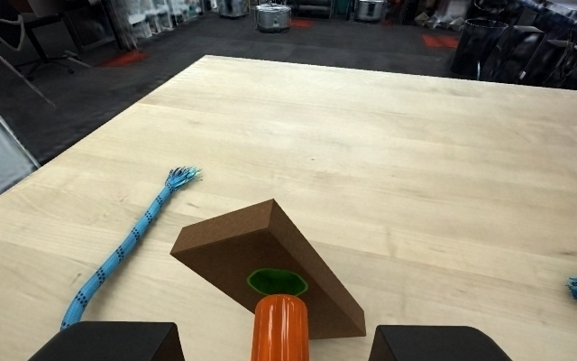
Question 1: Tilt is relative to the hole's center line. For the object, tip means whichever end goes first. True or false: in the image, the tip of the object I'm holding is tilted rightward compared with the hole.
False
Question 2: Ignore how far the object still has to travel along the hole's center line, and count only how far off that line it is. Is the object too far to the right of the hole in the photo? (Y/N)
Y
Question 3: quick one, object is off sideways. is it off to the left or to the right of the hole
to the right
